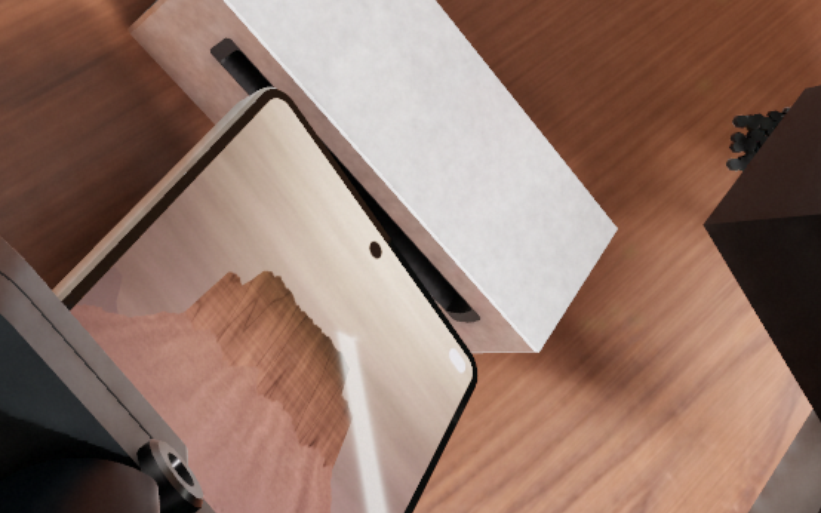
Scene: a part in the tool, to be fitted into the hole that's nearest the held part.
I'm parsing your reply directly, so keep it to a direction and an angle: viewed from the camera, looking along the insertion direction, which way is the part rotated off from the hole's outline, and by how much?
clockwise 4°

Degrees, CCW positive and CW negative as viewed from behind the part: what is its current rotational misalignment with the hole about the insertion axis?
-4°

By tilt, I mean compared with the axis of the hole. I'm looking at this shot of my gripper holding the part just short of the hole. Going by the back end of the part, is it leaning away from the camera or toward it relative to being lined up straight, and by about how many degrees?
Toward the camera, 18°

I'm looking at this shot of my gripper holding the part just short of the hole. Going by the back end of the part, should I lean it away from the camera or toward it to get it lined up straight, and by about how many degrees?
Away from the camera, 18°

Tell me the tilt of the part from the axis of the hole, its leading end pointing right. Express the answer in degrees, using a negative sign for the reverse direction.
-1

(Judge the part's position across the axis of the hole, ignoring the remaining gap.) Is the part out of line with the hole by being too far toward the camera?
Yes

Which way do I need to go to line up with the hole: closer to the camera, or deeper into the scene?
Deeper into the scene.

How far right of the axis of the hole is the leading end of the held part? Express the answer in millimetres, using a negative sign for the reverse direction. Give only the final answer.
9.5
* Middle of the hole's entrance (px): (352, 191)
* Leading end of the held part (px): (373, 236)
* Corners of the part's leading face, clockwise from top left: (256, 99), (284, 83), (481, 363), (450, 369)
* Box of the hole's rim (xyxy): [219, 48, 473, 312]
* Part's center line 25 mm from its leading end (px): (320, 313)
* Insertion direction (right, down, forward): [0.58, -0.74, 0.34]
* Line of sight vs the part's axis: 45°
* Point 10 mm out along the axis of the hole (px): (326, 223)
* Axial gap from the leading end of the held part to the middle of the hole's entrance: 10.3 mm
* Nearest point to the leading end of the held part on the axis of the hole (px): (325, 225)
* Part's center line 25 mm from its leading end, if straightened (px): (305, 327)
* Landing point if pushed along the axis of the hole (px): (400, 201)
